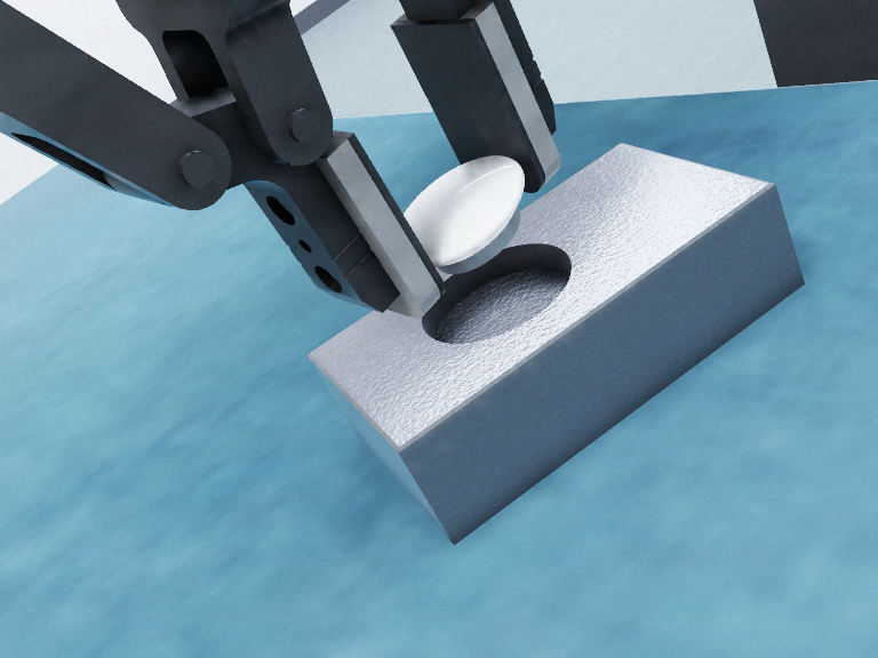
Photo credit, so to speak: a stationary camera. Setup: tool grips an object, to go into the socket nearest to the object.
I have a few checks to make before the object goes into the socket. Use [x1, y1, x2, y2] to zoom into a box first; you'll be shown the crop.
[340, 170, 640, 470]
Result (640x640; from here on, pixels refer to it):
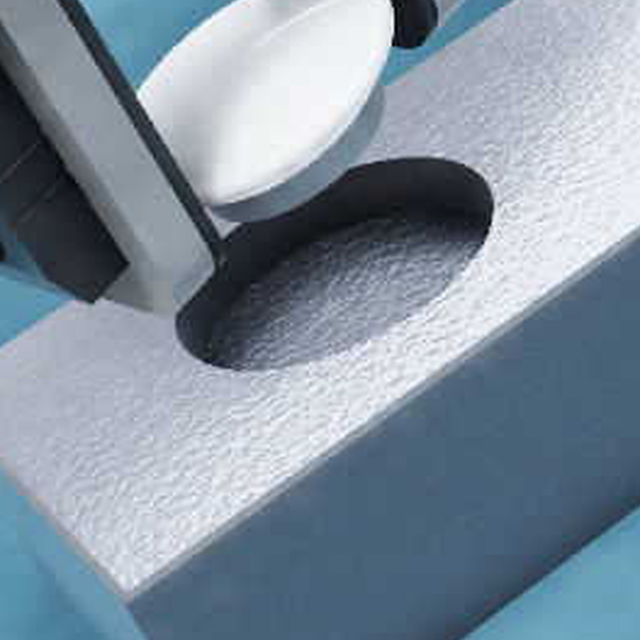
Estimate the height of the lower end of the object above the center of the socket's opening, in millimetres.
15.4 mm
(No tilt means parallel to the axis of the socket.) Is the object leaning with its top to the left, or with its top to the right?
Top to the left
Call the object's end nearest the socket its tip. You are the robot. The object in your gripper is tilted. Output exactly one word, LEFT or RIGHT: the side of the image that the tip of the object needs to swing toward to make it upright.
LEFT
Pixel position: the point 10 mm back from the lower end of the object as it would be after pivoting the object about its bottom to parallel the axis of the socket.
(247, 49)
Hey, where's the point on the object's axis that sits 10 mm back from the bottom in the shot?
(232, 63)
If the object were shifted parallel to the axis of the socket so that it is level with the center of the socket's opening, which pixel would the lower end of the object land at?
(357, 277)
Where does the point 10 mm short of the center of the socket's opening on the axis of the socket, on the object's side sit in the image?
(289, 174)
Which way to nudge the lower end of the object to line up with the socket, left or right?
left
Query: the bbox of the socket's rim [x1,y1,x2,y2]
[175, 156, 493, 370]
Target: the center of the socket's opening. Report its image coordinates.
(330, 258)
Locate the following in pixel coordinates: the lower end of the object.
(292, 142)
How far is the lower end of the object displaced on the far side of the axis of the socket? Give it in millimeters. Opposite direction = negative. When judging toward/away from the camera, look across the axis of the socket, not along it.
-5.5
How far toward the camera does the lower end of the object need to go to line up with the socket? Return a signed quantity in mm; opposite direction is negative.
-5.5
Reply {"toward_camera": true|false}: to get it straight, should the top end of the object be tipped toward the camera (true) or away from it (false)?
{"toward_camera": false}
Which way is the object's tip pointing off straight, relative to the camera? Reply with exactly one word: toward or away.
away
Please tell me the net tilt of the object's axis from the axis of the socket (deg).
11°
